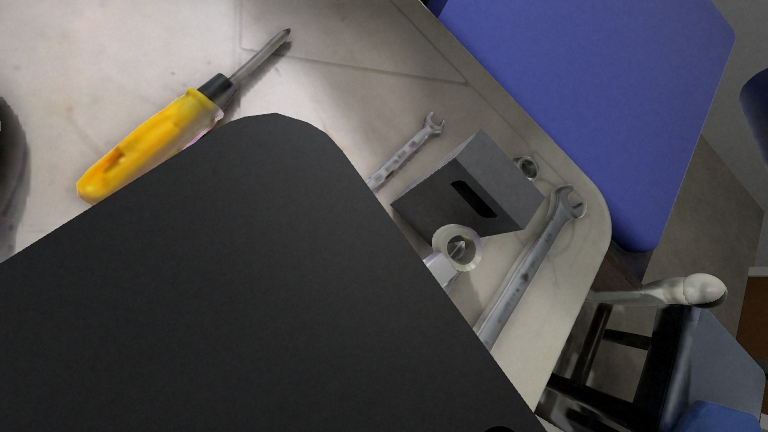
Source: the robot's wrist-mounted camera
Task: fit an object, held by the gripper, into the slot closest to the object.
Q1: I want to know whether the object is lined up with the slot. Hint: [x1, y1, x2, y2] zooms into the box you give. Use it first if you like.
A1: [410, 140, 560, 290]
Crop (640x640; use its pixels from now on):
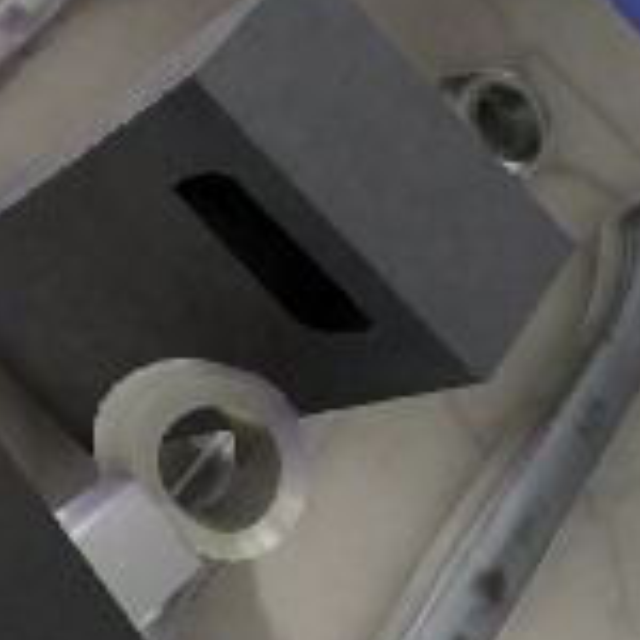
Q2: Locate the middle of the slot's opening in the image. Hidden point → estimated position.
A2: (269, 255)
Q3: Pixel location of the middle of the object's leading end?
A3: (276, 399)
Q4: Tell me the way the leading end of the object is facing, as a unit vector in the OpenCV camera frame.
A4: [0.79, -0.58, 0.19]
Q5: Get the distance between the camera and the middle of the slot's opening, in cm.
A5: 13.2 cm
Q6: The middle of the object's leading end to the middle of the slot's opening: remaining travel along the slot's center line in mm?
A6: 6.6 mm
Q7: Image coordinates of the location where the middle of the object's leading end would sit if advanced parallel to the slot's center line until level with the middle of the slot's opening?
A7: (305, 360)
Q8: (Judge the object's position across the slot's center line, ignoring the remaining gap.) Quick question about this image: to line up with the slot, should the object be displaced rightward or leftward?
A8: It should be displaced leftward.
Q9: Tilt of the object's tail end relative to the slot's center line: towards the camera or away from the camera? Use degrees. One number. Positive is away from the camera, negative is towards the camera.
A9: 6
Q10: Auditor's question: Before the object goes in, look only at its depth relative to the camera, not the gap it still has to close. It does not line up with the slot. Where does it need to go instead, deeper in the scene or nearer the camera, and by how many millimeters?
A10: Nearer the camera, 13.3 mm
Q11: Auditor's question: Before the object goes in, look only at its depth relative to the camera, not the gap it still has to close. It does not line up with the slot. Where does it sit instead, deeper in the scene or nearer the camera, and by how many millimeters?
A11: Deeper in the scene, 13.3 mm
